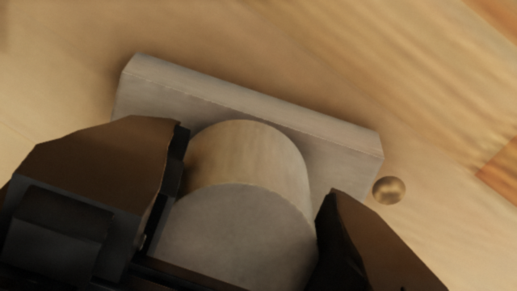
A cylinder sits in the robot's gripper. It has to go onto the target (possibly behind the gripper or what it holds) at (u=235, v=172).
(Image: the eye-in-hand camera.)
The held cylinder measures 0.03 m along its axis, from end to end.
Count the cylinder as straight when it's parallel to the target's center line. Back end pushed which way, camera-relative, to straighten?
Away from the camera.
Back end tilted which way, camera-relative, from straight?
Toward the camera.
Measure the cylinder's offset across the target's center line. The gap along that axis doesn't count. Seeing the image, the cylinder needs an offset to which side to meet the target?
The left
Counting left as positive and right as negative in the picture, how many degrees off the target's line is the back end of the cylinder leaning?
-2°
